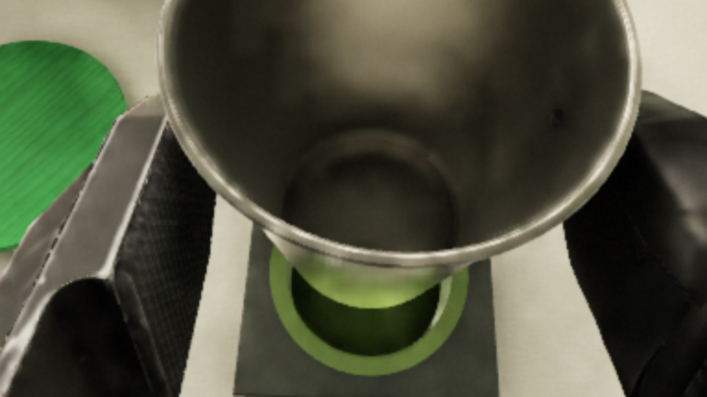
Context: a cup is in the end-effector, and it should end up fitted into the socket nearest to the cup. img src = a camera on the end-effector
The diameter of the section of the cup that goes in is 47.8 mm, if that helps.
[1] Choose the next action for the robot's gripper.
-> Shift the cup 1.4 mm right and 5.8 mm down in the image. Then push it straight in.
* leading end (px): [369, 217]
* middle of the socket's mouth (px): [369, 267]
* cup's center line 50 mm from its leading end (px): [382, 133]
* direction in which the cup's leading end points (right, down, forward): [-0.02, 0.45, 0.89]
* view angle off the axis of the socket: 12 degrees
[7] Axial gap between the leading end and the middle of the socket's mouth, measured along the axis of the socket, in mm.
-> Hard to tell when looking along the axis: probably 24 to 42 mm. A look from the side would help.
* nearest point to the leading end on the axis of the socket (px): [375, 240]
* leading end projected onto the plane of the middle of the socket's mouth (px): [364, 247]
